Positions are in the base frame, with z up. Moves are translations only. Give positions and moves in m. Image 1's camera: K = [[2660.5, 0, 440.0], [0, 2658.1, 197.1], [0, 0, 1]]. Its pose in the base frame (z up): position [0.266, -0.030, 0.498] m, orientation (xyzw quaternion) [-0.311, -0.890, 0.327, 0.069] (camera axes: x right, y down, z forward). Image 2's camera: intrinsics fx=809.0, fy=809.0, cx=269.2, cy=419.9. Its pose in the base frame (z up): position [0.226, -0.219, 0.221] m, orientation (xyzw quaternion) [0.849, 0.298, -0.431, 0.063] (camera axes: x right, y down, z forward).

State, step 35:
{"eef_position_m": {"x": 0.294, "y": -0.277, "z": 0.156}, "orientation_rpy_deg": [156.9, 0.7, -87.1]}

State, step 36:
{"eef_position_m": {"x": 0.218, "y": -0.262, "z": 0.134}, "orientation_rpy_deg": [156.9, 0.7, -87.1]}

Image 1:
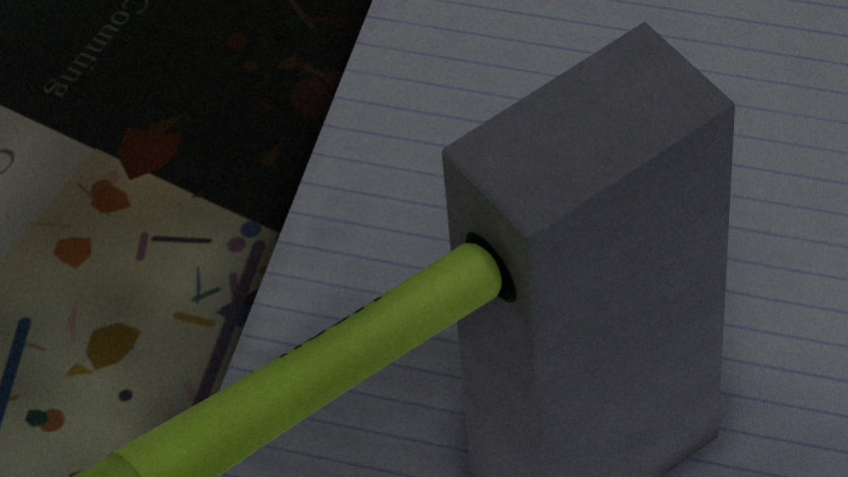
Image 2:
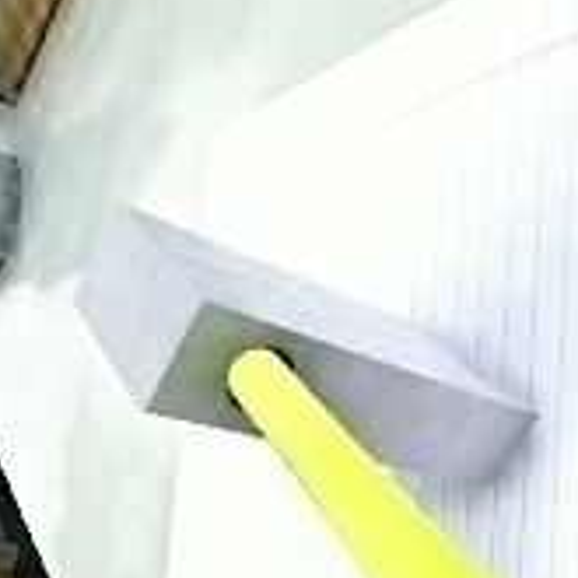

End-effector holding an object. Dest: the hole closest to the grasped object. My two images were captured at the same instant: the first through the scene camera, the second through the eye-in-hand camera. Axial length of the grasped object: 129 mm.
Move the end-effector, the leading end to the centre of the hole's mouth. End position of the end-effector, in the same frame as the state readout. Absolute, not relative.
{"x": 0.216, "y": -0.265, "z": 0.129}

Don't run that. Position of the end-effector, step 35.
{"x": 0.294, "y": -0.277, "z": 0.156}

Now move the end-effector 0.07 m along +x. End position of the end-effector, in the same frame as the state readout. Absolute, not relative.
{"x": 0.288, "y": -0.262, "z": 0.134}
